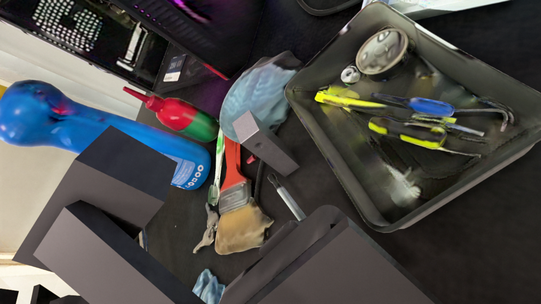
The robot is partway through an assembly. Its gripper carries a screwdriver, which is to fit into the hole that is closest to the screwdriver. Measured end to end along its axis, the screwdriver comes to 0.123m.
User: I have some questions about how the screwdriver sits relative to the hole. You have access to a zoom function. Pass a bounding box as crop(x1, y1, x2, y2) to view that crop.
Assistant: crop(210, 120, 310, 220)
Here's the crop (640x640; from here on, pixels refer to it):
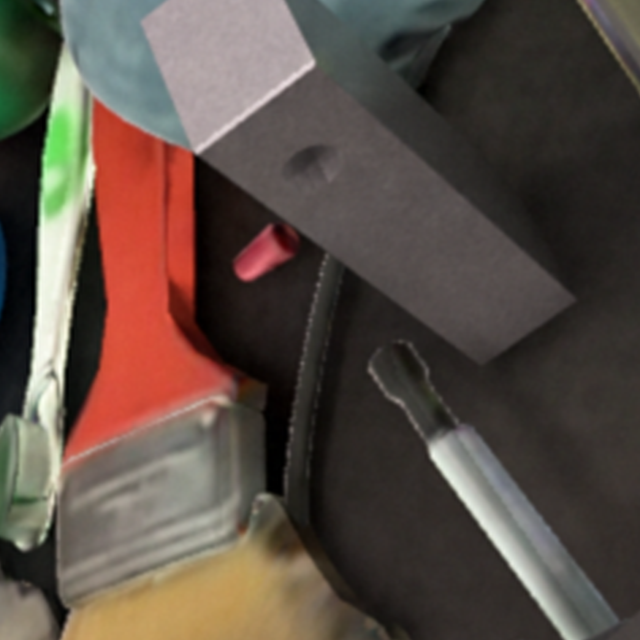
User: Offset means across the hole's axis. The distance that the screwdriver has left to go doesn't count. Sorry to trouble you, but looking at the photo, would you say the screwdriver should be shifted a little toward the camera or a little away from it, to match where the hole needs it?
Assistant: toward
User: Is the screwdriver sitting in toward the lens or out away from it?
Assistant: out
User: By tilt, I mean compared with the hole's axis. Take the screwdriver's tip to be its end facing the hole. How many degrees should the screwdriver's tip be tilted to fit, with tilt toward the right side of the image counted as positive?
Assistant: 11°
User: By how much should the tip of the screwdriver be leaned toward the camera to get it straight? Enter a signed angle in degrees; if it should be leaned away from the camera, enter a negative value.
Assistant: -9°
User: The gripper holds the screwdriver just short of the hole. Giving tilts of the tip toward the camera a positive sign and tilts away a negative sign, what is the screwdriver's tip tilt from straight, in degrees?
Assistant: +9°
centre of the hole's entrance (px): (312, 168)
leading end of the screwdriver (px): (386, 353)
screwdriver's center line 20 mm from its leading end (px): (478, 475)
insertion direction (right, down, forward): [-0.35, -0.70, 0.62]
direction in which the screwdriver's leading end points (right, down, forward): [-0.55, -0.69, 0.48]
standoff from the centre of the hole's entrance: 25.0 mm
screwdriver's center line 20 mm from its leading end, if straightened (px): (446, 481)
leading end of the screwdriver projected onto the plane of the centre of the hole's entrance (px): (322, 213)
